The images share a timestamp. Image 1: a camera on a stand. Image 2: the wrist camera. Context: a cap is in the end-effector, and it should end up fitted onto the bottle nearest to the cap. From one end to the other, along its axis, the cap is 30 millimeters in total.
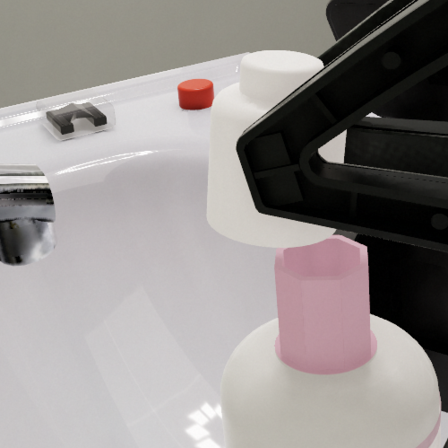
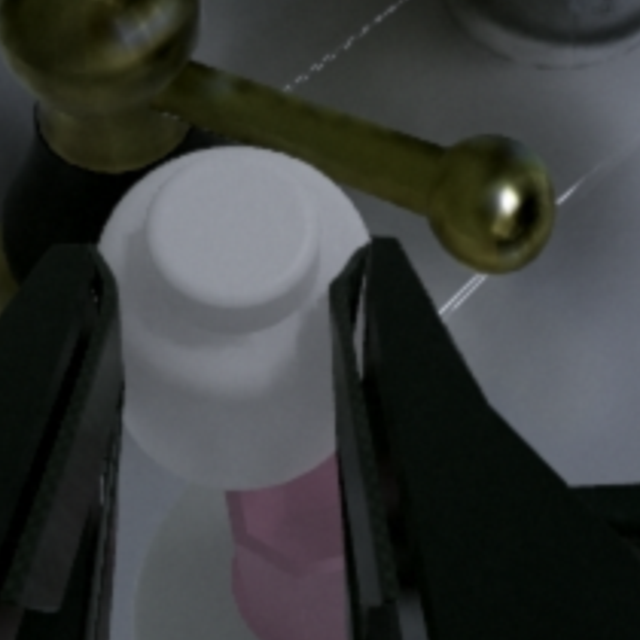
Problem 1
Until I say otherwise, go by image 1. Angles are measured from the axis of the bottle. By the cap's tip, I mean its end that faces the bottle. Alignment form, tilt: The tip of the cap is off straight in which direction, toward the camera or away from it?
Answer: The tip is off straight by 3° toward the camera.
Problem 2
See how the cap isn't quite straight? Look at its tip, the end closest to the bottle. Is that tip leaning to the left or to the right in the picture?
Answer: Left
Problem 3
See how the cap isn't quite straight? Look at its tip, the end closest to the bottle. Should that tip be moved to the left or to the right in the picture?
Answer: Right
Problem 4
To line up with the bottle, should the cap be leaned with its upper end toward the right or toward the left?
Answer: Its upper end should be leaned toward the left.
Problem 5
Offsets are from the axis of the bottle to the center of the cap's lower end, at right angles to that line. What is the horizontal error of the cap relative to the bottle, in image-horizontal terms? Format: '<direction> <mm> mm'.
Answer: left 8.7 mm
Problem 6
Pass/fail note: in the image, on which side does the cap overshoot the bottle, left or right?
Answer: Left
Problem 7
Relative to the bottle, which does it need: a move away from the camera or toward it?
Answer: away
